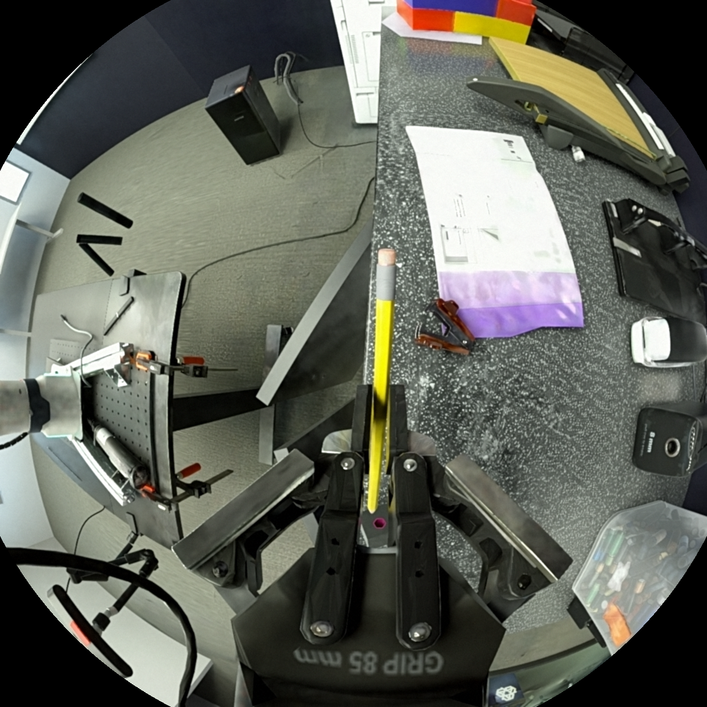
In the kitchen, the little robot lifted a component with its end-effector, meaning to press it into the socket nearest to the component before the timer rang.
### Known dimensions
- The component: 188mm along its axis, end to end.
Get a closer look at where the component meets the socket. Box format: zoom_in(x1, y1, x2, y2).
zoom_in(330, 480, 430, 580)
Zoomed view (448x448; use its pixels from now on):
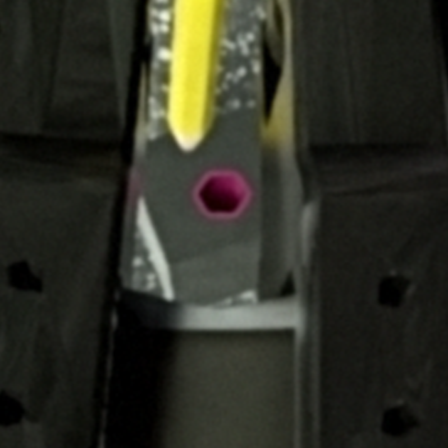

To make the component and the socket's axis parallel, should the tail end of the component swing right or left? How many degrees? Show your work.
Leading end at (187, 153)
30 mm back along its center line: (195, 69)
If it were straight, that would be at (179, 67)
The difference has a component of 15.9 px right
At about 6.36 px/mm, that's 15.9 / 6.36 = 2.5 mm
Its tail end leans asin(2.5 / 30) = 5° that way, so its leading end points left
So: Left, 5°

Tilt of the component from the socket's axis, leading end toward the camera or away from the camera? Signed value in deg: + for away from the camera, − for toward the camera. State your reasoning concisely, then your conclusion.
If it were straight, the component would be seen about 28° from end-on
It's seen about 27° from end-on
Its tail end leans 28 - 27 = 1° toward the camera, so its leading end points away from the camera
So: 1

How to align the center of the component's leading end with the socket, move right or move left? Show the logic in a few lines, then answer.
Leading end at (187, 153), socket at (222, 194)
Gap along the axis ≈ 27.1 mm
Pushed straight in, it lands at (193, 214)
Its miss has a component of 30.3 px left
Scale that way ≈ 5.18 px/mm
Offset = 30.3 / 5.18 = 5.8 mm
So: Right

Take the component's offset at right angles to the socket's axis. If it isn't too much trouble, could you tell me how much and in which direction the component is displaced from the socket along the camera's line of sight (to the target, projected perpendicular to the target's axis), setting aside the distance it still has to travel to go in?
4.2 mm toward the camera

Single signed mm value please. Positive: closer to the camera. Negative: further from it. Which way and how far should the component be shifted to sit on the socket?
-4.2
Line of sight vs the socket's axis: 26°
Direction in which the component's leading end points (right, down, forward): [0.01, 0.87, 0.49]
